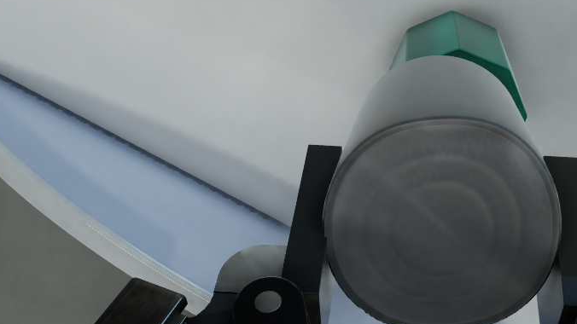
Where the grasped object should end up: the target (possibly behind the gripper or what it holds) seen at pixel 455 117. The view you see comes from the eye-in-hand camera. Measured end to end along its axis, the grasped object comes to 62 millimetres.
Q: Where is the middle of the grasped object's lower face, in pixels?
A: [437, 136]

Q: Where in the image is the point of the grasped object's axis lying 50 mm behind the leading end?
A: [440, 208]

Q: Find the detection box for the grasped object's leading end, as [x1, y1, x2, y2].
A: [356, 55, 520, 212]

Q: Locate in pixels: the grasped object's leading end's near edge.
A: [430, 55]

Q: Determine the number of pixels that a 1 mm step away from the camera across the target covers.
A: 3.2

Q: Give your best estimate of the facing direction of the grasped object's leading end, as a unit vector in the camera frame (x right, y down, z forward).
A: [0.06, -0.32, 0.95]

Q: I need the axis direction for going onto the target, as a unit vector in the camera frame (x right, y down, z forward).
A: [0.03, -0.45, 0.89]

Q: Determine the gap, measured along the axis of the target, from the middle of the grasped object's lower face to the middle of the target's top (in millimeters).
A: 20.6 mm

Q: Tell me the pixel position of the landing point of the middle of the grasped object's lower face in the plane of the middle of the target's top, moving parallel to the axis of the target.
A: [435, 106]

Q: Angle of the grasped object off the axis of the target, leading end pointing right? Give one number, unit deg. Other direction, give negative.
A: 0

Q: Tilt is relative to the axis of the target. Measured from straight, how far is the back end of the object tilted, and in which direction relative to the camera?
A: 9°, toward the camera

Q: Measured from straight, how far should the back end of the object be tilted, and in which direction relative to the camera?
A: 9°, away from the camera

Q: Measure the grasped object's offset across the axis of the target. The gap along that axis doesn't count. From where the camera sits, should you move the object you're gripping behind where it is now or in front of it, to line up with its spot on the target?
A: Behind

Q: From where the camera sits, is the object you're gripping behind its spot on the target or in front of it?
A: In front

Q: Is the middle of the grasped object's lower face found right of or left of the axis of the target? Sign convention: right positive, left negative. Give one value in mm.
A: -5.3

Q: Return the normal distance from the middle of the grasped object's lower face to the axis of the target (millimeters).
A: 6.7 mm
